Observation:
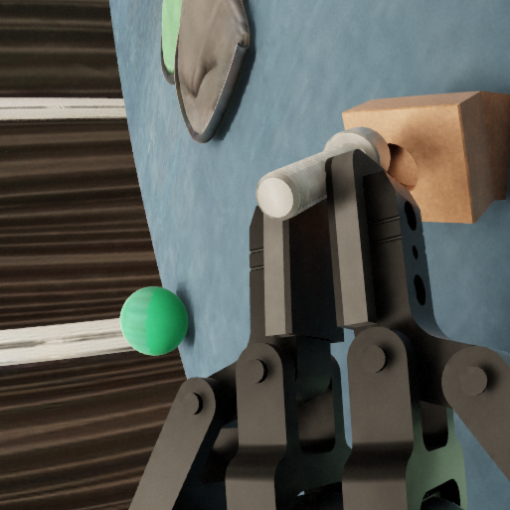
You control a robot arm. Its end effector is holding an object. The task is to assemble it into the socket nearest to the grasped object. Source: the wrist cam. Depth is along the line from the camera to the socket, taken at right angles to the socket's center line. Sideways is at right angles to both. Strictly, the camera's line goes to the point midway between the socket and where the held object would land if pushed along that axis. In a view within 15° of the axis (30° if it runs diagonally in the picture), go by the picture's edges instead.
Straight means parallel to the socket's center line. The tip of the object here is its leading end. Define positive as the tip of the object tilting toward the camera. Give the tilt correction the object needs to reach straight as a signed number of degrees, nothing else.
13
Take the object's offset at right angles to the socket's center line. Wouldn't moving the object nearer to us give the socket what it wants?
No
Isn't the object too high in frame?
Yes
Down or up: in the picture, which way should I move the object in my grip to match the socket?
down
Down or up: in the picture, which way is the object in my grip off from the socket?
up
